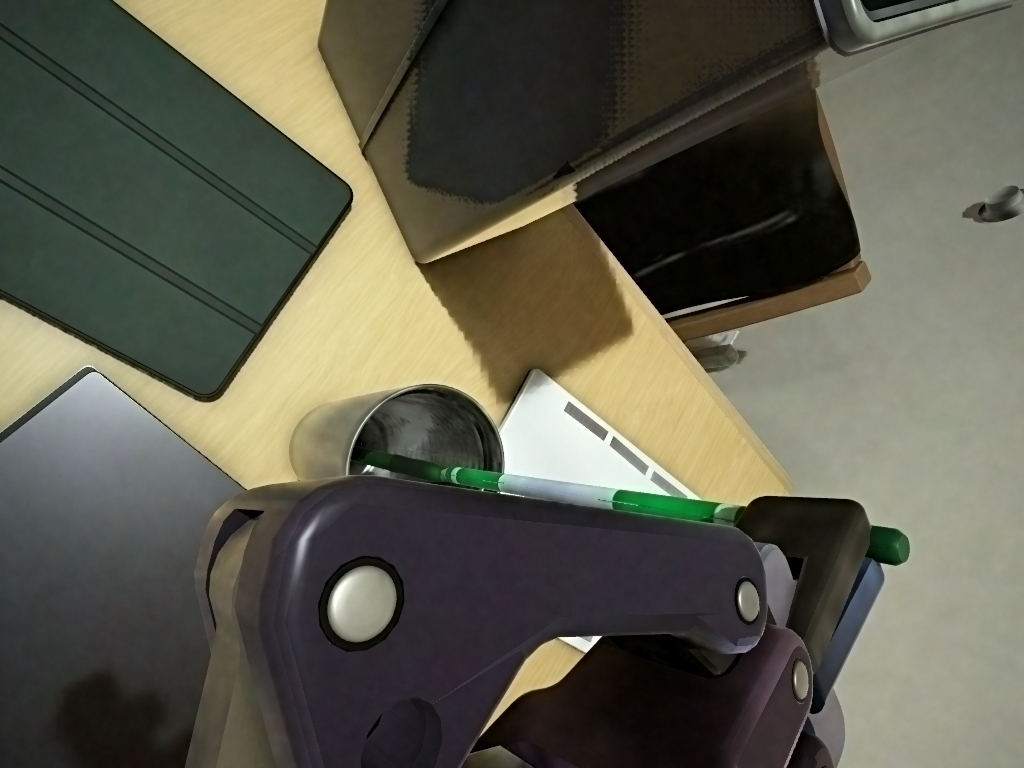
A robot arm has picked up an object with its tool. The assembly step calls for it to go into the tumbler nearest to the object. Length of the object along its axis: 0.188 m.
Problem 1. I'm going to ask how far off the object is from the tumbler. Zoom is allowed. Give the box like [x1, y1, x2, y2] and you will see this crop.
[280, 280, 610, 610]
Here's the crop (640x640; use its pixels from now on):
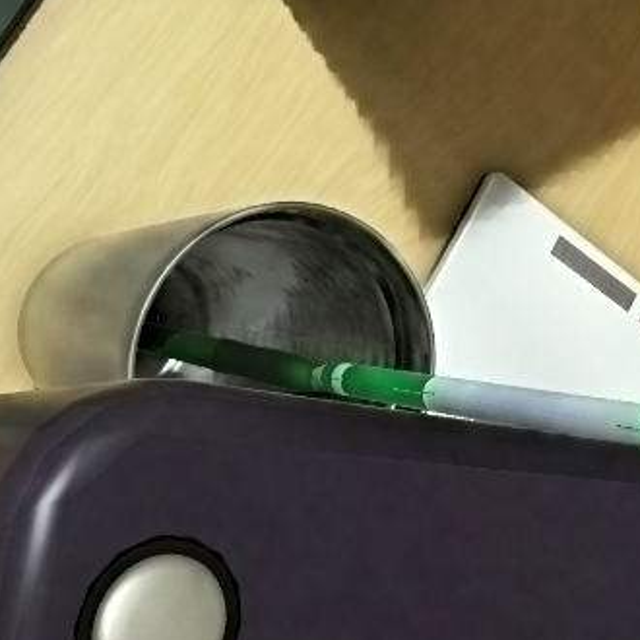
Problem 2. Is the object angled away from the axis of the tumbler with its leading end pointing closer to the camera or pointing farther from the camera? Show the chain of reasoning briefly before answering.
If it were straight, the object would be seen about 24° from end-on
It's seen about 26° from end-on
Its rear end leans 26 - 24 = 2° farther from the camera, so its leading end points closer to the camera
So: Closer
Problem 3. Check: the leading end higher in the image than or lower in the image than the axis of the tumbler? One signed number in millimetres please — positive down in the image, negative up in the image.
+0.6
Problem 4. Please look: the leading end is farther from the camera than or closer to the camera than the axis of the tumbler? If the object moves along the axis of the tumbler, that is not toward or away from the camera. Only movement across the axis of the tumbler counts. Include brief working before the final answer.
Leading end at (311, 373), tumbler at (293, 366)
Gap along the axis ≈ 2.2 mm
Pushed straight in, it lands at (308, 372)
Its miss has a component of 15.2 px farther from the camera
Scale that way ≈ 3.81 px/mm
Offset = 15.2 / 3.81 = 4.0 mm
So: Farther
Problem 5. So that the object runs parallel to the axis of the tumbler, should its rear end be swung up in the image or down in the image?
Down
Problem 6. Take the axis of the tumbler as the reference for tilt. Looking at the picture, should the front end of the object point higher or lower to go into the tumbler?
higher
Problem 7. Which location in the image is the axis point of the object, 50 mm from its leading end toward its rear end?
(421, 391)
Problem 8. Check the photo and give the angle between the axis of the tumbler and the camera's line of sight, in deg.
23°
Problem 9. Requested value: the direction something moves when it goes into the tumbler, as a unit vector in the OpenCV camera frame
[-0.51, 0.04, 0.86]
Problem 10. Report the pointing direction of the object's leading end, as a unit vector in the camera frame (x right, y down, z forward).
[-0.55, 0.06, 0.83]
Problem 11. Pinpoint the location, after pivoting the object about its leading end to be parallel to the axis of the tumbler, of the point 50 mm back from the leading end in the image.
(410, 397)
